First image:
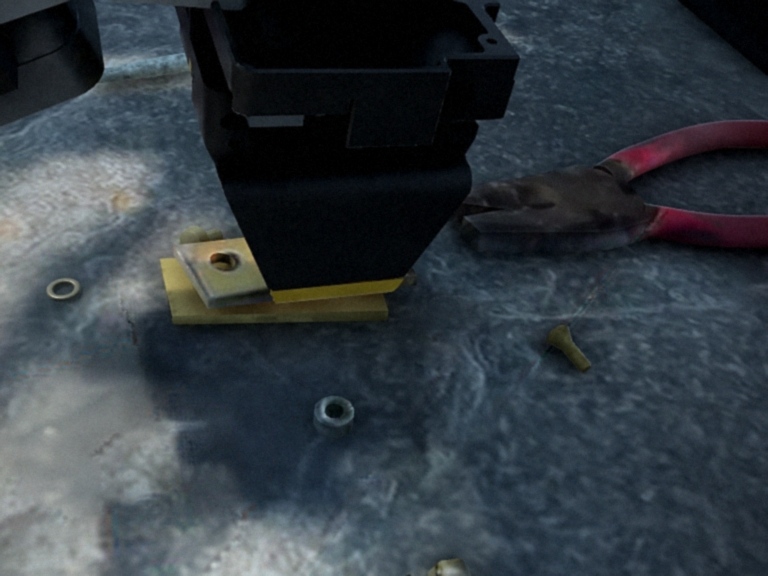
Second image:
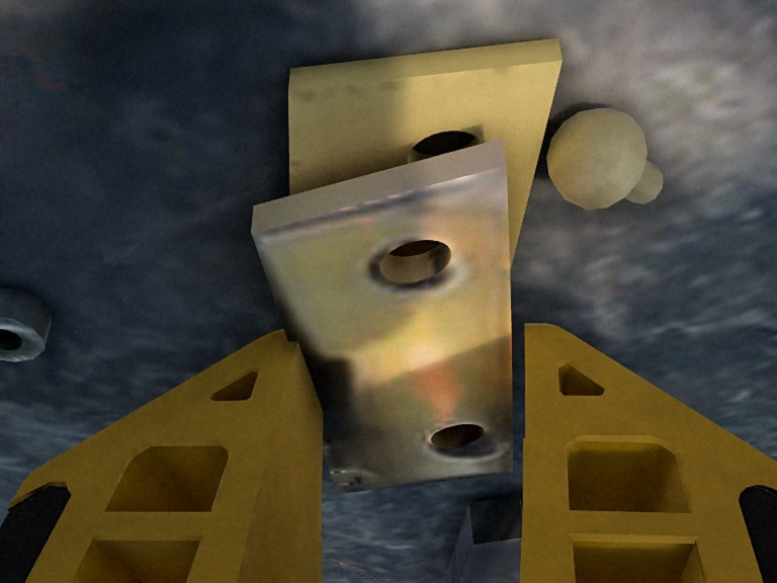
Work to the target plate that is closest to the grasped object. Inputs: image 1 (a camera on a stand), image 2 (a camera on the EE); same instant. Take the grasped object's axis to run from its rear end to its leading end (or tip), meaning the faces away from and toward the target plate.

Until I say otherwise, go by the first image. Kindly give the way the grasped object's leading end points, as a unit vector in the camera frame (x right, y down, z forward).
[-0.11, 0.75, 0.65]
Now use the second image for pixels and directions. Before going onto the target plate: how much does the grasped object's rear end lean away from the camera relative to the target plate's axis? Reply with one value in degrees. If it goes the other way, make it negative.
1
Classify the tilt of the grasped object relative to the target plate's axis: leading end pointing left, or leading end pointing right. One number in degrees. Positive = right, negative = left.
0
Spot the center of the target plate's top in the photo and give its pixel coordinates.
(397, 284)
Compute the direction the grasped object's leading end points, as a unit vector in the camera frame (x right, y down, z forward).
[-0.01, -0.80, 0.60]
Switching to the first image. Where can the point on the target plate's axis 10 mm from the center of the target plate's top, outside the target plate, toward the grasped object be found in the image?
(272, 258)
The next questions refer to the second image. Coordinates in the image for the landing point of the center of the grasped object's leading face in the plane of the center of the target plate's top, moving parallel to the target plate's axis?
(401, 318)
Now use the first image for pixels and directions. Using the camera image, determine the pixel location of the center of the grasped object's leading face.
(295, 269)
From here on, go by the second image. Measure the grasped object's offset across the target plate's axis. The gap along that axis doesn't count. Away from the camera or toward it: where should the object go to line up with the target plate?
Toward it
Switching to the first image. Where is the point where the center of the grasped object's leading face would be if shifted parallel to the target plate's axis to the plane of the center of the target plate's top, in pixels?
(295, 280)
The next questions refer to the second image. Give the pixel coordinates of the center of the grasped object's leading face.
(401, 346)
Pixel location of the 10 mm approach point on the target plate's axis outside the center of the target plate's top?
(398, 350)
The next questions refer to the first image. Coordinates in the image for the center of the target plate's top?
(272, 283)
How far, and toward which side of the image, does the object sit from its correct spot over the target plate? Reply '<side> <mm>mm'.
right 7mm
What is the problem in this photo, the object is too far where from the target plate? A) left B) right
B
